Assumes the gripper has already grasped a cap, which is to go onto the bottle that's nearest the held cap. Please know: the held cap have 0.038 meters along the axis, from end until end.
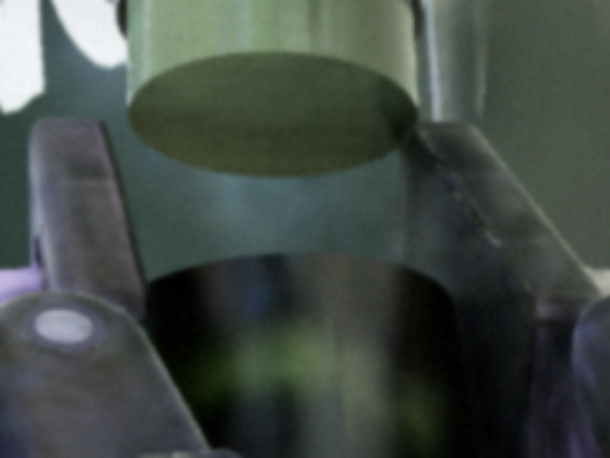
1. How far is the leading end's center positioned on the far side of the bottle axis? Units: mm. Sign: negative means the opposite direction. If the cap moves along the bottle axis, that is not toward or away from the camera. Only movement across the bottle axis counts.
-0.3
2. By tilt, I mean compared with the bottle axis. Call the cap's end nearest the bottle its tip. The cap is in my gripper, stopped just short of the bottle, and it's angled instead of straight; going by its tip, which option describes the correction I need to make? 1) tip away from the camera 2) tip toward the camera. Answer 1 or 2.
2
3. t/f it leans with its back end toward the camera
true
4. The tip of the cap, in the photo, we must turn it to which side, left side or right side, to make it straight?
right
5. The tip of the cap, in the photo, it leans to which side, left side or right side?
left
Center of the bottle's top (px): (271, 118)
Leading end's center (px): (277, 324)
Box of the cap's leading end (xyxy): [103, 252, 454, 386]
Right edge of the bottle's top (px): (419, 119)
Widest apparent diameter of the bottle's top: 292 px
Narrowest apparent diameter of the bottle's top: 127 px
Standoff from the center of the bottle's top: 19.6 mm
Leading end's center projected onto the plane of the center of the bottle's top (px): (270, 117)
